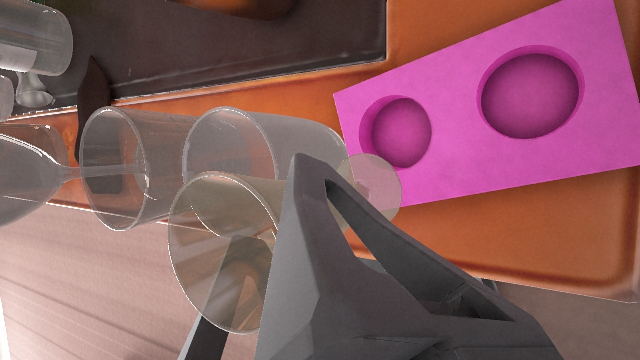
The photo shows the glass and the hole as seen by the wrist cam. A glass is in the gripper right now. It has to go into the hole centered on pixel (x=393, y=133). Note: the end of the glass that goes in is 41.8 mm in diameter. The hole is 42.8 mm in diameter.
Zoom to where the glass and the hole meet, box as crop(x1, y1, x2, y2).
crop(140, 10, 470, 340)
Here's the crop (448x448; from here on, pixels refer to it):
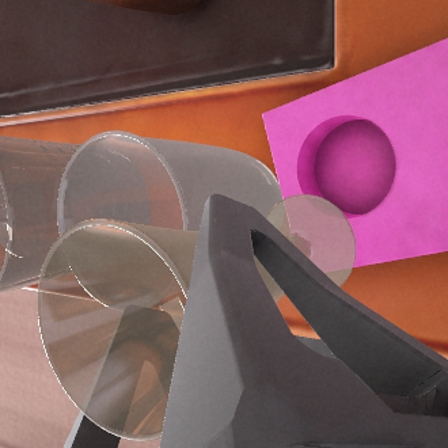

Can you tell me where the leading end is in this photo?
[306, 246]

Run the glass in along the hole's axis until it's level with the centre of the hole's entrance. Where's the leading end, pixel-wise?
[323, 239]

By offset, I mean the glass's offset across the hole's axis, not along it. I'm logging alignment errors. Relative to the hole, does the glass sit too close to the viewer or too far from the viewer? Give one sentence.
It sits too far from the viewer.

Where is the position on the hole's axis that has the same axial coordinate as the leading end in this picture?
[327, 167]

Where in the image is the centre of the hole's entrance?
[343, 167]

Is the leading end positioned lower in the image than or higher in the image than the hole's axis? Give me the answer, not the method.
lower

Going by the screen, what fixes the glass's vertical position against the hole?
Bring it higher

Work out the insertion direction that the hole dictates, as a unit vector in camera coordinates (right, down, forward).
[0.52, -0.12, 0.85]

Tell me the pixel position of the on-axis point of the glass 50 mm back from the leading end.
[240, 270]

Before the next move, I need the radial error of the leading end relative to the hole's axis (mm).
32.2 mm
